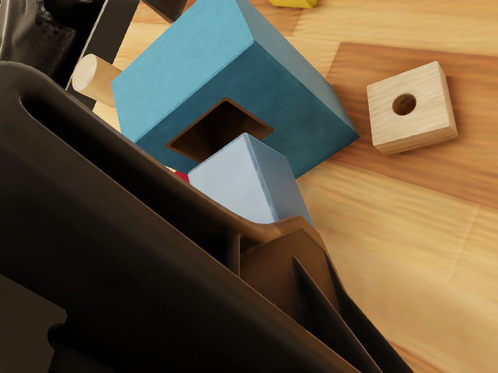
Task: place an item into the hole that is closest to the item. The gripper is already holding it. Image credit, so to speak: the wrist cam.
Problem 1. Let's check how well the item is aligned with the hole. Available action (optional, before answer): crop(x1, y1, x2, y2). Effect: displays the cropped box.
crop(100, 40, 330, 270)
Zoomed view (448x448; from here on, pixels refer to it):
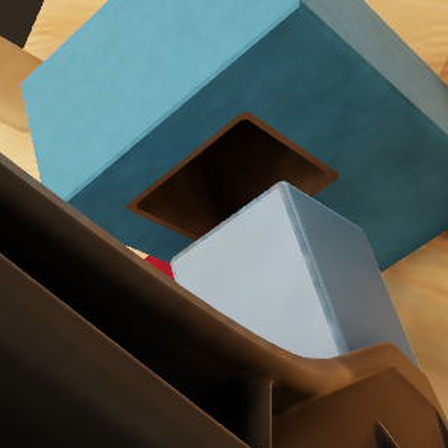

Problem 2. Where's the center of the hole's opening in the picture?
(236, 191)

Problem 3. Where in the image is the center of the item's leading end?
(268, 242)

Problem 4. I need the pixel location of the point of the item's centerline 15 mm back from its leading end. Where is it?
(290, 307)

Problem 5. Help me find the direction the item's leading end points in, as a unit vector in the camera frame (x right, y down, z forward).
[-0.28, -0.82, 0.49]

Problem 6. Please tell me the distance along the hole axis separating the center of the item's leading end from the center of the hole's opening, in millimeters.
12.5

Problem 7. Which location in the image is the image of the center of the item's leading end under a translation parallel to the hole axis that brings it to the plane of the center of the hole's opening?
(250, 192)

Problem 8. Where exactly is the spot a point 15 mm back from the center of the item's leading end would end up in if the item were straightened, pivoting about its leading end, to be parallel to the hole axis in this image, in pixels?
(292, 306)

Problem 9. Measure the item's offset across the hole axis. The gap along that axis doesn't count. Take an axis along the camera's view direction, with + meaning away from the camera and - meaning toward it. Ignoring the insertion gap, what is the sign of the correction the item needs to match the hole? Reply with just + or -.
-

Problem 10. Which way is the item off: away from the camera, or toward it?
away

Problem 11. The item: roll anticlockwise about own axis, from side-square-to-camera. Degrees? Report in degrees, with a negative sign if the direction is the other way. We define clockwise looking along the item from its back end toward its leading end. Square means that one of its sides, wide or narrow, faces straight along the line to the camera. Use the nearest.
28

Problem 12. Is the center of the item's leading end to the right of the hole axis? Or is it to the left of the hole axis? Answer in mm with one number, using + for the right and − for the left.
2.4

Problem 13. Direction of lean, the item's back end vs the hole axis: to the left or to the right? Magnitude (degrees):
1 degree left

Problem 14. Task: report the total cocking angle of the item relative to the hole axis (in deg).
1
